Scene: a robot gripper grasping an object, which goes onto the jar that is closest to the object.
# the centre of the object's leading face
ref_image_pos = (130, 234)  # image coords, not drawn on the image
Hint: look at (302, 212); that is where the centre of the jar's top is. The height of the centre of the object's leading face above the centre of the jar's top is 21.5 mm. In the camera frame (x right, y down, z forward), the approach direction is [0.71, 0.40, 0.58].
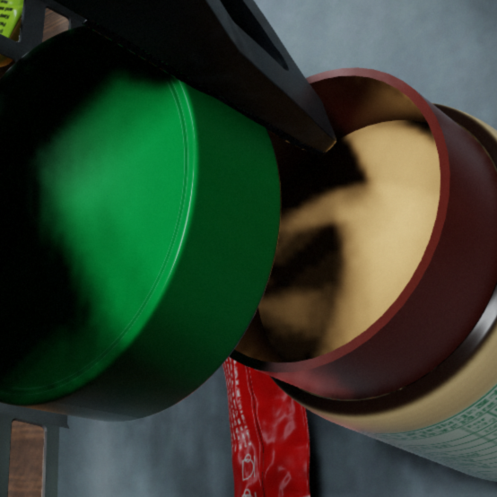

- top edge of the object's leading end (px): (207, 69)
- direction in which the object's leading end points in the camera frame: [0.67, 0.30, 0.68]
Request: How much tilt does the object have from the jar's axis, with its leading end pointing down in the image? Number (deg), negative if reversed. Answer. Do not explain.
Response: -4
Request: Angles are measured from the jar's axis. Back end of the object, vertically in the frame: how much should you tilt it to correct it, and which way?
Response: 4°, up
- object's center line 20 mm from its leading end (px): (48, 205)
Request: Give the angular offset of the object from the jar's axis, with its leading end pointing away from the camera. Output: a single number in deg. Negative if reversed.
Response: 8
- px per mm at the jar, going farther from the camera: 4.0
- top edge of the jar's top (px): (377, 68)
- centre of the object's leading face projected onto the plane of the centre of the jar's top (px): (210, 272)
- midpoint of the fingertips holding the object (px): (191, 245)
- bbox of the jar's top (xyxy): [185, 68, 451, 373]
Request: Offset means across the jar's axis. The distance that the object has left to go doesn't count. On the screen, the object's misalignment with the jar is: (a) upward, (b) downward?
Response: (b) downward
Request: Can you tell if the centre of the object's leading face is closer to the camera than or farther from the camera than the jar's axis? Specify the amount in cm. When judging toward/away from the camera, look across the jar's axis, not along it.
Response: farther, 1.45 cm
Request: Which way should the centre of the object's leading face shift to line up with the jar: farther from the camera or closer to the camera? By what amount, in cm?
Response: closer, 1.45 cm
